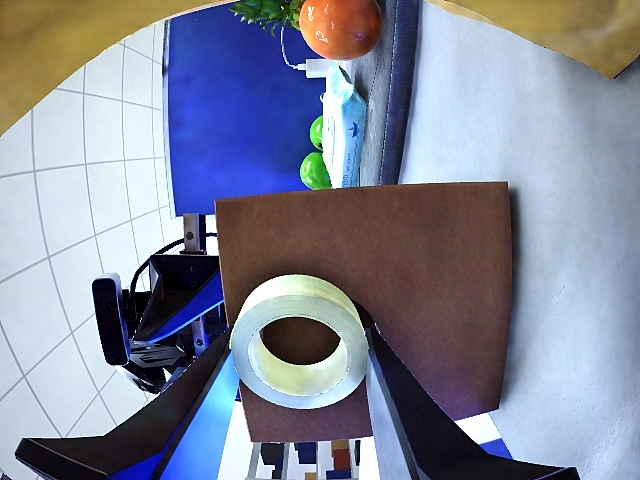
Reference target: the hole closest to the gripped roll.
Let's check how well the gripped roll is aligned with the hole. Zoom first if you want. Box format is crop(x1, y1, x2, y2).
crop(120, 190, 400, 470)
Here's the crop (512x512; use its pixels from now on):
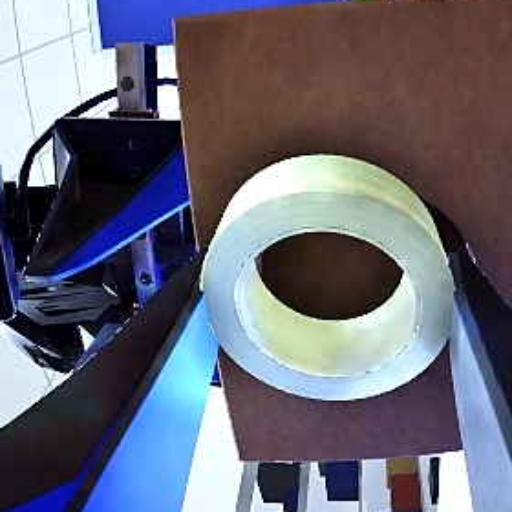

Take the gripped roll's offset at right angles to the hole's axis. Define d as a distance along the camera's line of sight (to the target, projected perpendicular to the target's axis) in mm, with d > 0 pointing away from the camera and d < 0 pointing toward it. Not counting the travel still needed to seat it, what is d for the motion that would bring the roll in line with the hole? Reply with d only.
9.1

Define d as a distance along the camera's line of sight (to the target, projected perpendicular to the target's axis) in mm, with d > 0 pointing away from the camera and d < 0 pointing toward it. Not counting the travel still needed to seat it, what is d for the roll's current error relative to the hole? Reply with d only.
-9.1

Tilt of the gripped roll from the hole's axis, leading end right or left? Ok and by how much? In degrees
1° left

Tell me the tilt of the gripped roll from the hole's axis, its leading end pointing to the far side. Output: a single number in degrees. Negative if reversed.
-10

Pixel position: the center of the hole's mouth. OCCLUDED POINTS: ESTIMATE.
(366,293)

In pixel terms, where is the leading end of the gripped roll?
(329,259)

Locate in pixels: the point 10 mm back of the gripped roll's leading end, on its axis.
(327,285)

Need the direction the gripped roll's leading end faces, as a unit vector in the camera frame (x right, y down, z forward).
[-0.02, -0.23, 0.97]

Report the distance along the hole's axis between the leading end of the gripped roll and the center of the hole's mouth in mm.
4.4 mm

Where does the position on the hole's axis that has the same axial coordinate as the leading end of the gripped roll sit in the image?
(366,302)

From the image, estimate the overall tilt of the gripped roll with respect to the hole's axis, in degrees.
10
